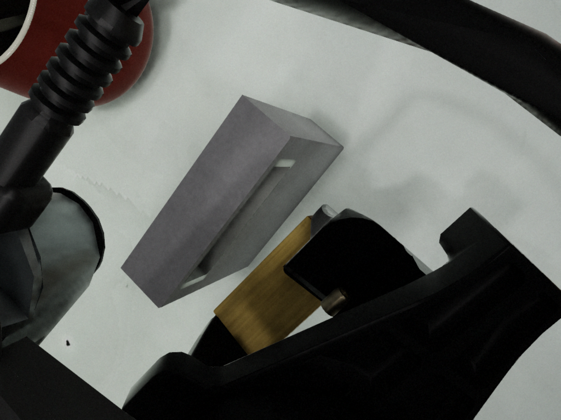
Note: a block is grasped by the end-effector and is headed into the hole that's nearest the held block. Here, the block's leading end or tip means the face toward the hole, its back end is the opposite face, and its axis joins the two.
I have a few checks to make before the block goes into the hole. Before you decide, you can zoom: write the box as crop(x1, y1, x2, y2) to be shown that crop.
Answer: crop(90, 50, 370, 330)
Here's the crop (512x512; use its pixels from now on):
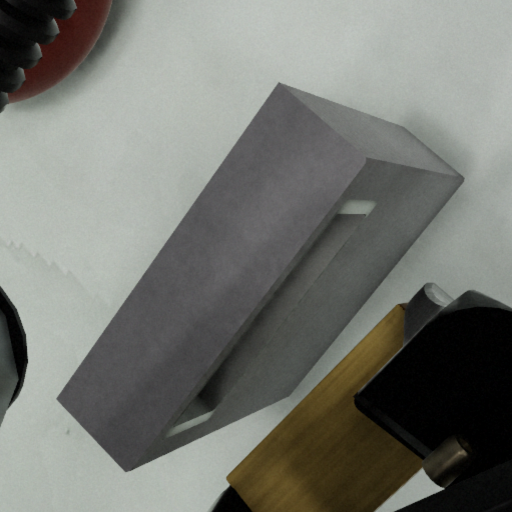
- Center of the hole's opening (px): (269, 321)
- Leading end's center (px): (320, 389)
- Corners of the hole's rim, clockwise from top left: (337, 213), (367, 214), (213, 410), (172, 427)
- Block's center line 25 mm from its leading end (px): (395, 476)
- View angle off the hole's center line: 75°
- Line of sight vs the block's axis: 81°
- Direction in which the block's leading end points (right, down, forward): [-0.65, -0.72, 0.22]
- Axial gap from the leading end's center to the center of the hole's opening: 18.1 mm
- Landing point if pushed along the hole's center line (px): (263, 335)
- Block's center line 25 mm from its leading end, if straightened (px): (403, 468)

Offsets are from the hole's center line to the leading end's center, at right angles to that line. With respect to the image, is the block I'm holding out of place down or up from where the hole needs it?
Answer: down

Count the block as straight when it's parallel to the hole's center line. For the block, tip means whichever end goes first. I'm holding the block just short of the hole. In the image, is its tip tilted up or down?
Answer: Up

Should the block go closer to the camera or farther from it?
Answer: Closer

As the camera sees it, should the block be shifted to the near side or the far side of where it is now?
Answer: the near side
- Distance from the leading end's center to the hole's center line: 5.7 mm
